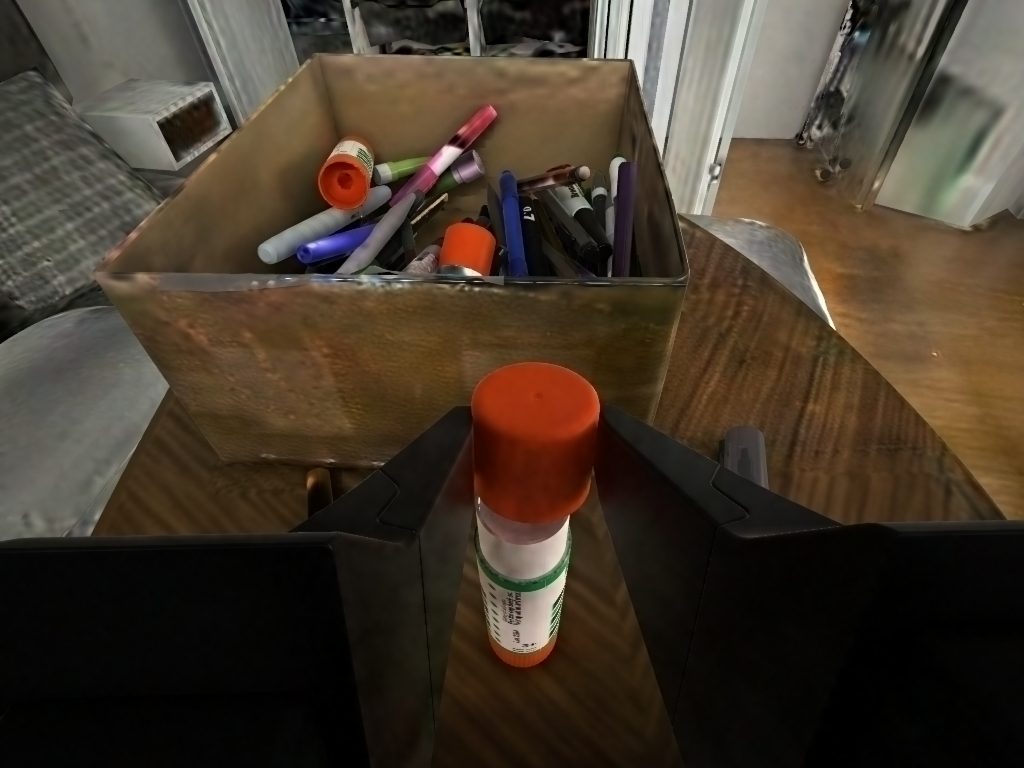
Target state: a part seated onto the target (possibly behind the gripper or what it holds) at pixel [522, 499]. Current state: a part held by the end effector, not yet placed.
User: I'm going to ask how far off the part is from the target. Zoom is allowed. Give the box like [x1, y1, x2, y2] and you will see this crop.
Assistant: [450, 370, 670, 590]
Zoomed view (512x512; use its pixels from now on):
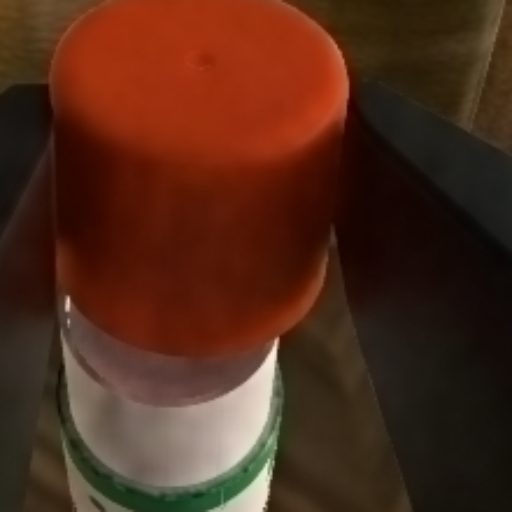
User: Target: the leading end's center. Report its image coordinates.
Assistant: (190,251)
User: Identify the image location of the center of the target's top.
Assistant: (169,301)
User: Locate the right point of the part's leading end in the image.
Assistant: (325,256)
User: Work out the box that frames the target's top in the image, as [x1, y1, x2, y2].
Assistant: [57, 207, 282, 408]
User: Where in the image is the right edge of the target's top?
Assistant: (282,304)
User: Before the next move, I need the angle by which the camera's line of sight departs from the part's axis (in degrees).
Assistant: 44
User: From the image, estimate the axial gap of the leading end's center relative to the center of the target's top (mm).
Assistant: 10
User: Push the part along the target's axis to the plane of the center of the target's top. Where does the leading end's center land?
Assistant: (188,305)
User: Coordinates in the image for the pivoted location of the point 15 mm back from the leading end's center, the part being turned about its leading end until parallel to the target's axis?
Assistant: (192,158)
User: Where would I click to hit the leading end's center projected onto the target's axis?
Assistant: (169,247)
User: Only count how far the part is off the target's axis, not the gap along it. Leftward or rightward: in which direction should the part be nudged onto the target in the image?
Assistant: Leftward
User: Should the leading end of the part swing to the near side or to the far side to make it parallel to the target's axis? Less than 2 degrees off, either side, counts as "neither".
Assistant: Far side
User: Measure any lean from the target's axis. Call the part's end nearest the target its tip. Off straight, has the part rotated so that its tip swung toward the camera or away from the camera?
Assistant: Toward the camera
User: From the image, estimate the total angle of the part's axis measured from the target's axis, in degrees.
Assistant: 12
